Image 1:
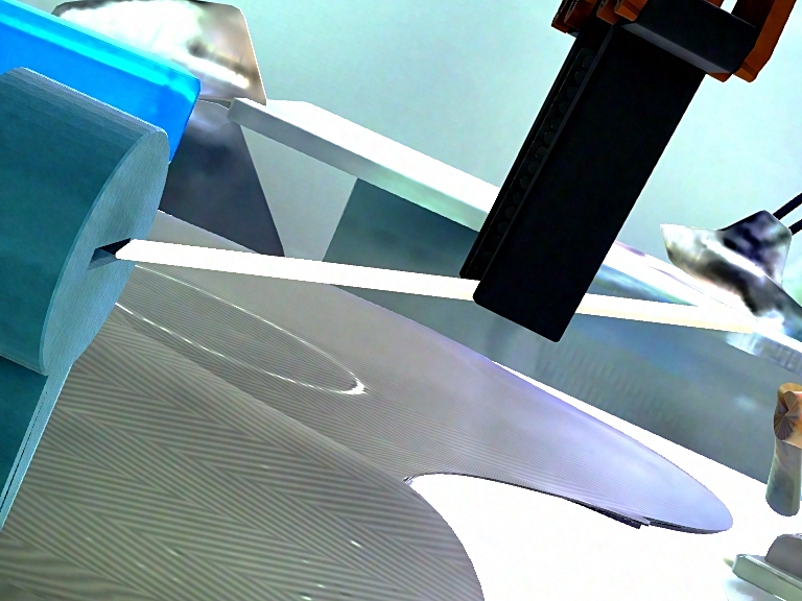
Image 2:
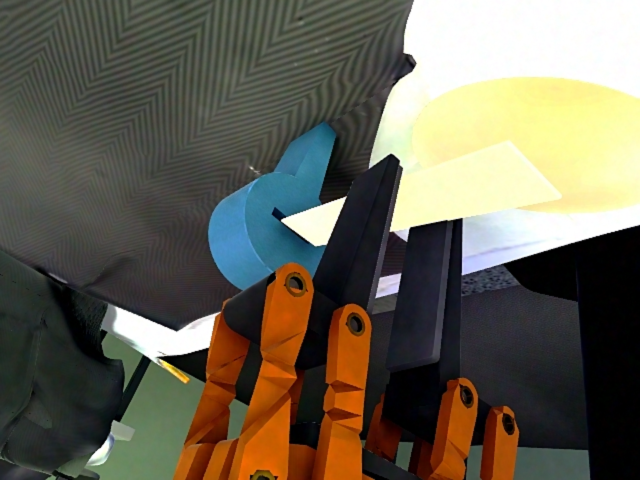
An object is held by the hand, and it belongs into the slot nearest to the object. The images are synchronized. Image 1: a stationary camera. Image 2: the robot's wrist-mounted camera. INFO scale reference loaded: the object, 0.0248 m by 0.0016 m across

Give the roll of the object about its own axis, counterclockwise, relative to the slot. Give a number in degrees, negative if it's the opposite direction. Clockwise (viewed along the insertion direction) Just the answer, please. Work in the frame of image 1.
-1

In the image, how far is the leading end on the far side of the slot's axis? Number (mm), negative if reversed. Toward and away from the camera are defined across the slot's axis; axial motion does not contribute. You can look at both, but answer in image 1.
-4.4

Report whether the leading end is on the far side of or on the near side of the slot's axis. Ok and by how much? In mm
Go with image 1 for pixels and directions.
4.4 mm to the near side

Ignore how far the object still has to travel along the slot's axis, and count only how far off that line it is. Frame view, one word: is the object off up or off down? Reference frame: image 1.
up

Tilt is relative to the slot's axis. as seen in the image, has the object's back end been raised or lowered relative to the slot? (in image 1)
it's been raised.

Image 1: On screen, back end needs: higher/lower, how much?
Lower, 18°

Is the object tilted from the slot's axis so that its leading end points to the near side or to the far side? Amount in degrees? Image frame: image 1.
4° to the near side

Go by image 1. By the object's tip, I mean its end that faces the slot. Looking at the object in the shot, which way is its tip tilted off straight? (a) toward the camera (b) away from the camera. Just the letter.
a

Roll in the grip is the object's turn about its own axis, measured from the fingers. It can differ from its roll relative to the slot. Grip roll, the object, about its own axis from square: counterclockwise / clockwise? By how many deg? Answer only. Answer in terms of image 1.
1° clockwise
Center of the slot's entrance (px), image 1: x=109, y=253
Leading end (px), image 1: x=124, y=248
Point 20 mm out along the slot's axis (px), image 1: x=186, y=288
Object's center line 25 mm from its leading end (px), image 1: x=231, y=261
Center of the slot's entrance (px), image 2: x=291, y=226
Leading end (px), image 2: x=299, y=232
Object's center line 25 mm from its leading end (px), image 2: x=321, y=227
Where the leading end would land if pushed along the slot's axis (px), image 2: x=294, y=234
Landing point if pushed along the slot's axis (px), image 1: x=110, y=241
